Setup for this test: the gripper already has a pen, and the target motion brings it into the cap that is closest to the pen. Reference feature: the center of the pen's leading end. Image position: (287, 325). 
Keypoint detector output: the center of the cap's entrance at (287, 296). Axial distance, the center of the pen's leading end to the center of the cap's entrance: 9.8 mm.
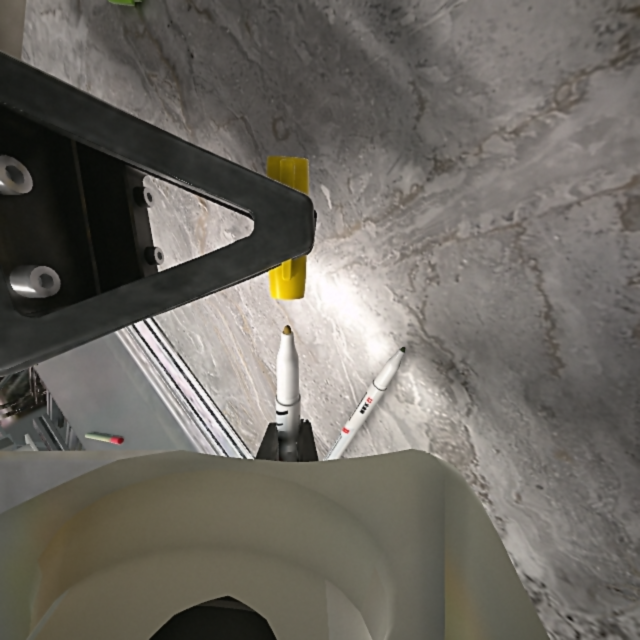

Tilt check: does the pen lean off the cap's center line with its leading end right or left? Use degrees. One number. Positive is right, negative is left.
-1

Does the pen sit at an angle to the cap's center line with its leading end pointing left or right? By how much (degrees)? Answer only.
left, 1°

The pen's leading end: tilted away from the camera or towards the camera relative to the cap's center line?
towards

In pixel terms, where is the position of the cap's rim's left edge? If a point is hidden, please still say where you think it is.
(272, 296)

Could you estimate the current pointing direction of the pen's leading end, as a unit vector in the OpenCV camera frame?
[0.05, -0.89, -0.46]

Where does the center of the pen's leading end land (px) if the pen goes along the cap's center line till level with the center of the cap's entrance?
(287, 296)

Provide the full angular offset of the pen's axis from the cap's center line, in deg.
12°

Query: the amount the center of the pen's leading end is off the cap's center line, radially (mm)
0 mm
